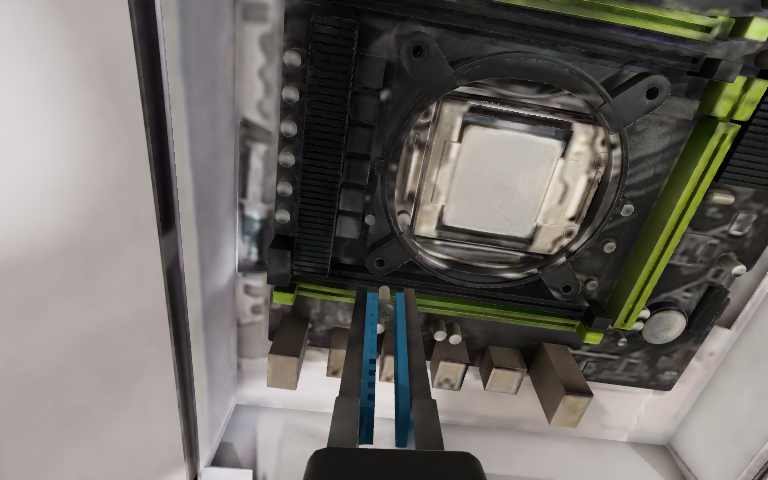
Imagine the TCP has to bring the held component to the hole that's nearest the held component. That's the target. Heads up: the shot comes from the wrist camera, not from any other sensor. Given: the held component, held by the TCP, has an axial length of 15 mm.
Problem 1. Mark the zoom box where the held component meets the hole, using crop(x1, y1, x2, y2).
crop(340, 210, 440, 310)
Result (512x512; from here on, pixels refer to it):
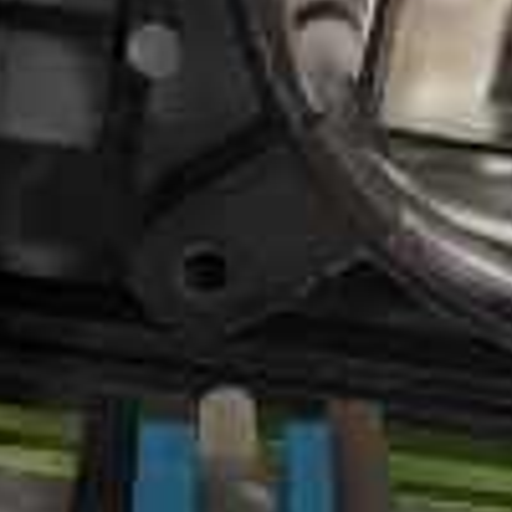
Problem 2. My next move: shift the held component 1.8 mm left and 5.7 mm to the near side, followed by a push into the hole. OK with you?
Yes. It's already straight, so go ahead.
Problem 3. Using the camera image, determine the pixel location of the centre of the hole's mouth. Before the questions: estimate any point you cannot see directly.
[205, 273]
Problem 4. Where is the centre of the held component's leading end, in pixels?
[227, 405]
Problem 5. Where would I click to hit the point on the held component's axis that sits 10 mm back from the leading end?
[228, 484]
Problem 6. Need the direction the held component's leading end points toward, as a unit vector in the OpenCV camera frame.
[-0.01, -0.46, 0.89]
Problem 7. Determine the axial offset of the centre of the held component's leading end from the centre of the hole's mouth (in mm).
10.0 mm
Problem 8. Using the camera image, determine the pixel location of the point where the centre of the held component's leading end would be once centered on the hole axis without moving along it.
[203, 341]
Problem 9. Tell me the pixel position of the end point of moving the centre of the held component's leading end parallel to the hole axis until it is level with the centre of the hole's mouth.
[227, 335]
